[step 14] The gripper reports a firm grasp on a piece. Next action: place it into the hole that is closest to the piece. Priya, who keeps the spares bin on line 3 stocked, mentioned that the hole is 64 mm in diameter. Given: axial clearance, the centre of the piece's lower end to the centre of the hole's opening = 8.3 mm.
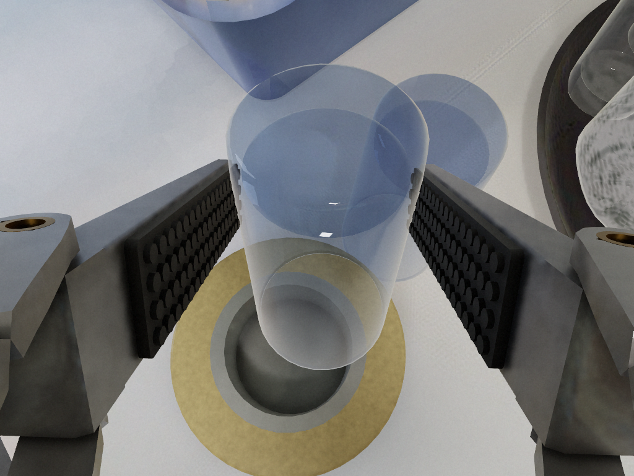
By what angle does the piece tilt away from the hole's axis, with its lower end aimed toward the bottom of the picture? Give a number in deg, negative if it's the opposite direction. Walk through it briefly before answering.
Lower end at x=321, y=307
50 mm back along its center line: x=323, y=258
If it were straight, that would be at x=323, y=281
The difference has a component of 23.2 px toward the top of the picture
At about 2.45 px/mm, that's 23.2 / 2.45 = 9.5 mm
Its top leans asin(9.5 / 50) = 11° that way, so its lower end points toward the bottom of the picture
Answer: 11

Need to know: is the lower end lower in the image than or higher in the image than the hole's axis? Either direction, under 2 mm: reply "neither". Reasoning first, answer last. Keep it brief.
Lower end at x=321, y=307, hole at x=288, y=347
Gap along the axis ≈ 8.3 mm
Pushed straight in, it lands at x=321, y=310
Its miss has a component of 36.8 px toward the top of the picture
Scale that way ≈ 1.99 px/mm
Offset = 36.8 / 1.99 = 18.5 mm
Answer: Higher
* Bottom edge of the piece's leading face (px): x=321, y=370
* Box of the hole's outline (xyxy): [223, 284, 352, 416]
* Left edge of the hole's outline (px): x=224, y=347
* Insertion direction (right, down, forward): [-0.01, 0.35, 0.94]
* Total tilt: 11°
